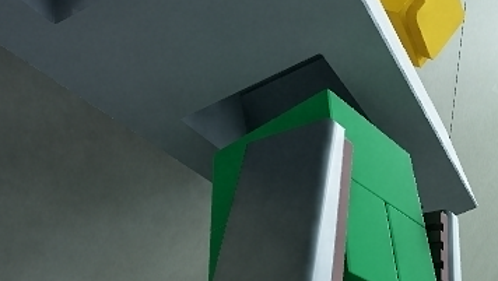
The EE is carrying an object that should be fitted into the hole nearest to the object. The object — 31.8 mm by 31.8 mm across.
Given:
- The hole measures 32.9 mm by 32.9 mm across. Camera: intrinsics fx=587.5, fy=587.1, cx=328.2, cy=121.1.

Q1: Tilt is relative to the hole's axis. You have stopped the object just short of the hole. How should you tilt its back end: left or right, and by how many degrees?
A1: Right, 8°

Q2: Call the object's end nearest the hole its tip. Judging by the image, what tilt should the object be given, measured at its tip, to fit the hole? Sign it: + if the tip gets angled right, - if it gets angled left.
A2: -8°

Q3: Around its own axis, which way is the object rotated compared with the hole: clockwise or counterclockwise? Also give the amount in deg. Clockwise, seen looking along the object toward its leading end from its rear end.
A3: Counterclockwise, 13°

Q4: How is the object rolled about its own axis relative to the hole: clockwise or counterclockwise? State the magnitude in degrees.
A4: Counterclockwise, 13°

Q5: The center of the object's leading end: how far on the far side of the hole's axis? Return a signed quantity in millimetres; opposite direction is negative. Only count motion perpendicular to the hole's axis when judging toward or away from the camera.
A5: 4.1

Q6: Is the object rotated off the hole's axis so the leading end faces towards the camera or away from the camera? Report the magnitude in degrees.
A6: Away, 5°

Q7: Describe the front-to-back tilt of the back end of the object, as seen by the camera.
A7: Leaning toward the camera
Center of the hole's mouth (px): (284, 122)
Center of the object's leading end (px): (314, 154)
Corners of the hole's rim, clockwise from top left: (179, 119), (320, 52), (373, 125), (256, 176)
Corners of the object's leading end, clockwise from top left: (212, 153), (327, 87), (410, 155), (304, 206)
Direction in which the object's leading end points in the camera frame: [-0.09, -0.78, 0.62]
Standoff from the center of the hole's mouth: 7.6 mm
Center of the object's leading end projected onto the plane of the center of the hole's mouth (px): (306, 126)
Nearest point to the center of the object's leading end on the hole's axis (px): (291, 150)
